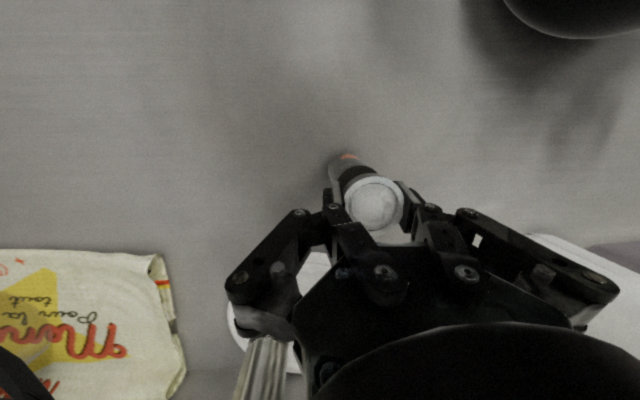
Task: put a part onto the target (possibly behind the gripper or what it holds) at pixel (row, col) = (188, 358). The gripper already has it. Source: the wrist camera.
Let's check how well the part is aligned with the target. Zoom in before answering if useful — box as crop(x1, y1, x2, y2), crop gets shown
crop(330, 130, 450, 250)
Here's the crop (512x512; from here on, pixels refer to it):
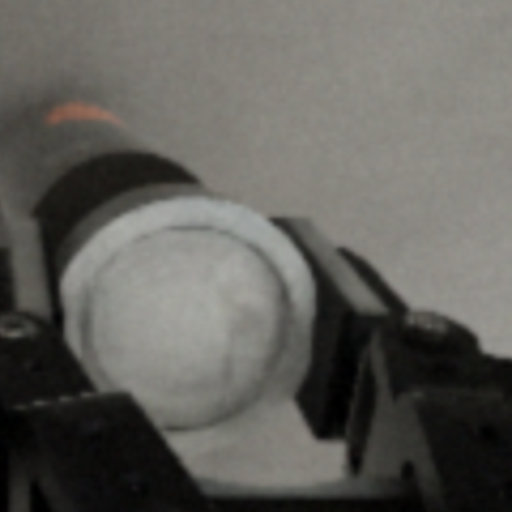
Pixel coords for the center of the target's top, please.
(122, 251)
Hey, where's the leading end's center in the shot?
(167, 307)
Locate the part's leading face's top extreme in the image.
(175, 183)
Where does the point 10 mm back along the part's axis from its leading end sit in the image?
(179, 326)
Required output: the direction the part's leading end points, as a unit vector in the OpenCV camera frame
[0.02, -0.27, 0.96]
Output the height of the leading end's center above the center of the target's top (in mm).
38.1
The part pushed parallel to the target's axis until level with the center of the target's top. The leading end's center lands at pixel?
(120, 243)
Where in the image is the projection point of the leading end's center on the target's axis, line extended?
(170, 316)
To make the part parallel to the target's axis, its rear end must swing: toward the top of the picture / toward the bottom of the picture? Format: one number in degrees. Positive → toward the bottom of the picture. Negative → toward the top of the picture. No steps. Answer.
+3
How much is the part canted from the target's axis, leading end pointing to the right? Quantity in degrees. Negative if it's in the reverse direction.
+3
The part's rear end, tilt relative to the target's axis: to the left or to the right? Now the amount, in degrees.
3 degrees left
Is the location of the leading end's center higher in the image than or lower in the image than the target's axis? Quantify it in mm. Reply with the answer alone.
1.5 mm higher
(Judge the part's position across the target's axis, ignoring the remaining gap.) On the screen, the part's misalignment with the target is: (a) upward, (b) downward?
(a) upward
